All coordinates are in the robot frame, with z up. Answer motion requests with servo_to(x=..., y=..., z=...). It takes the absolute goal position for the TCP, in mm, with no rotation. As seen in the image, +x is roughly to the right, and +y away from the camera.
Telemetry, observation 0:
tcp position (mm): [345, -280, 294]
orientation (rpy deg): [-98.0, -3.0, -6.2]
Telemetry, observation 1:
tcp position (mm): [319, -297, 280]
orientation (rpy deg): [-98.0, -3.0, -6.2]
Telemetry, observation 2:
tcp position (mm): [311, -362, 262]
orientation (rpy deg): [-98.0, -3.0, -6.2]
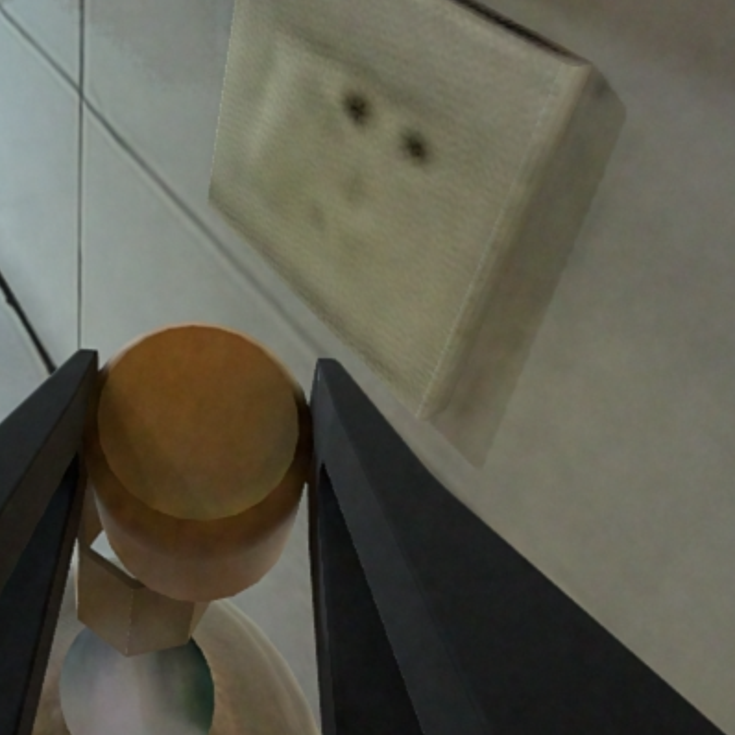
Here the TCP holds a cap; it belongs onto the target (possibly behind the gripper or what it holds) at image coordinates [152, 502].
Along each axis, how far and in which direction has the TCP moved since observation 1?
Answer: [-8, -65, -18]

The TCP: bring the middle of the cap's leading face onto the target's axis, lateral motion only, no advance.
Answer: servo_to(x=304, y=-362, z=262)

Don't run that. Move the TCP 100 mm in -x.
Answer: servo_to(x=211, y=-362, z=262)

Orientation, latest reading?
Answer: [-98.0, -3.0, -6.2]
